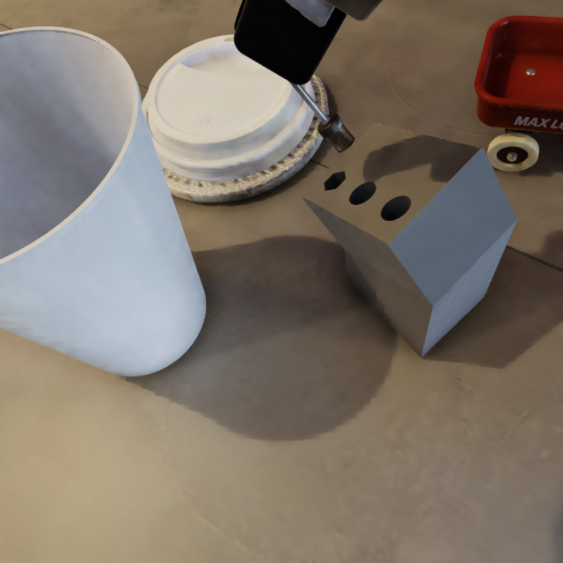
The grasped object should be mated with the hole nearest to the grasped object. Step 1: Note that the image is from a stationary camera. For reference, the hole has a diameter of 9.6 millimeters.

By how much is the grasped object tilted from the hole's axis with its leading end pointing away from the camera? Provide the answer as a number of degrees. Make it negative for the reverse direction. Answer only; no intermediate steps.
-4
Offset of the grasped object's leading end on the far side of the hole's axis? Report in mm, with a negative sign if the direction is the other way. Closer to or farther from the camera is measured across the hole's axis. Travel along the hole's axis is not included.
+2.7
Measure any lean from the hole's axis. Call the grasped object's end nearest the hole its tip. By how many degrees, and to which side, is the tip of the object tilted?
4° to the right
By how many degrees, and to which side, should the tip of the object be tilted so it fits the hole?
4° to the left
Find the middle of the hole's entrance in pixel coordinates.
[362, 193]
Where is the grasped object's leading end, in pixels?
[345, 144]
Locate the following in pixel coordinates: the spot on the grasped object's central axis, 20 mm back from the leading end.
[304, 94]
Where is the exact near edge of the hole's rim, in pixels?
[367, 200]
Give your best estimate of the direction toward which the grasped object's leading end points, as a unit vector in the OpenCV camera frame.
[0.65, 0.58, 0.50]
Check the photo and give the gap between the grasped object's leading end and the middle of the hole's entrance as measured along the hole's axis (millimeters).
16.0 mm
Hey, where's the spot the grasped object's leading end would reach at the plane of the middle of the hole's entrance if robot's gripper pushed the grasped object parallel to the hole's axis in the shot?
[371, 181]
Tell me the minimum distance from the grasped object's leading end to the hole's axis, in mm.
5.0 mm
